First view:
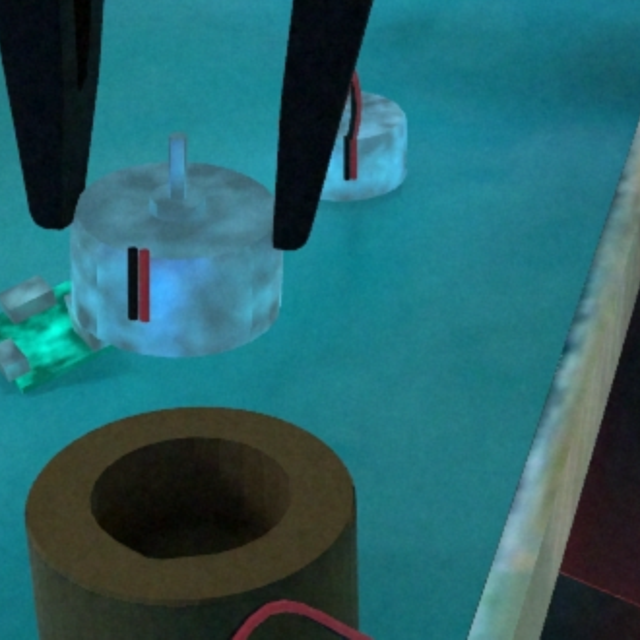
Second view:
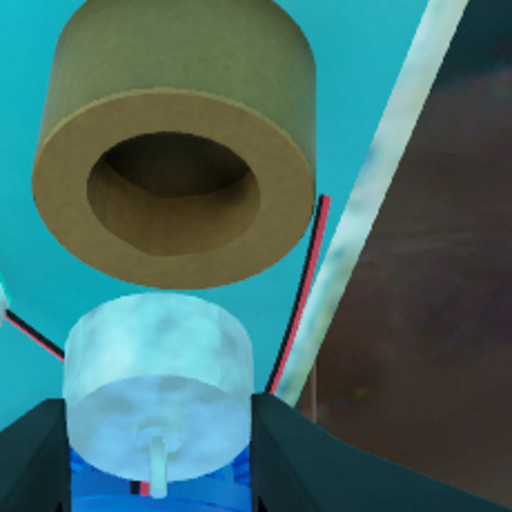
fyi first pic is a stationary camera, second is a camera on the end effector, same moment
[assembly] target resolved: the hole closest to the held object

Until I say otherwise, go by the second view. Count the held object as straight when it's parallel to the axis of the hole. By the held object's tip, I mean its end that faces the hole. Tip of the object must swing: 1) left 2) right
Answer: 2
